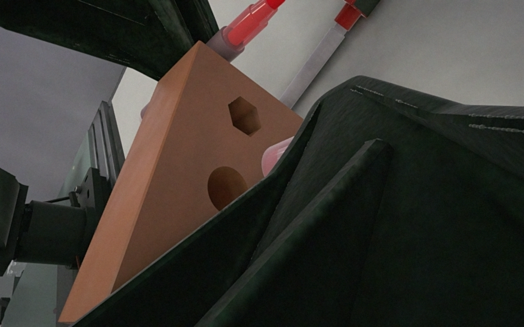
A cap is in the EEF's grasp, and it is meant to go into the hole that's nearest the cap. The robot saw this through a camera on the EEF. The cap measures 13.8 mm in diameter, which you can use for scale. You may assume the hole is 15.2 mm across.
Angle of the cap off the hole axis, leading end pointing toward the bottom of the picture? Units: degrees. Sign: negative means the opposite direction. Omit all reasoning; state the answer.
-2

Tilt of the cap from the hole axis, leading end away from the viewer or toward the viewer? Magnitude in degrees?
away, 3°

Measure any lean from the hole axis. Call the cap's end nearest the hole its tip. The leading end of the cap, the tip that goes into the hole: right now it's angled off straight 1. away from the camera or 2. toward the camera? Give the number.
1

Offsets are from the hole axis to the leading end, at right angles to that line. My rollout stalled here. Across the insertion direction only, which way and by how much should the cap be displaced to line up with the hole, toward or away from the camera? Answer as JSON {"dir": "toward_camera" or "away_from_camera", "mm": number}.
{"dir": "toward_camera", "mm": 6.9}

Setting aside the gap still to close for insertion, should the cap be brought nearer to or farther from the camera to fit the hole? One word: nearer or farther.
nearer
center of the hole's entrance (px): [229, 190]
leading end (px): [280, 169]
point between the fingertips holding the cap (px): [397, 115]
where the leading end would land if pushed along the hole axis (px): [244, 184]
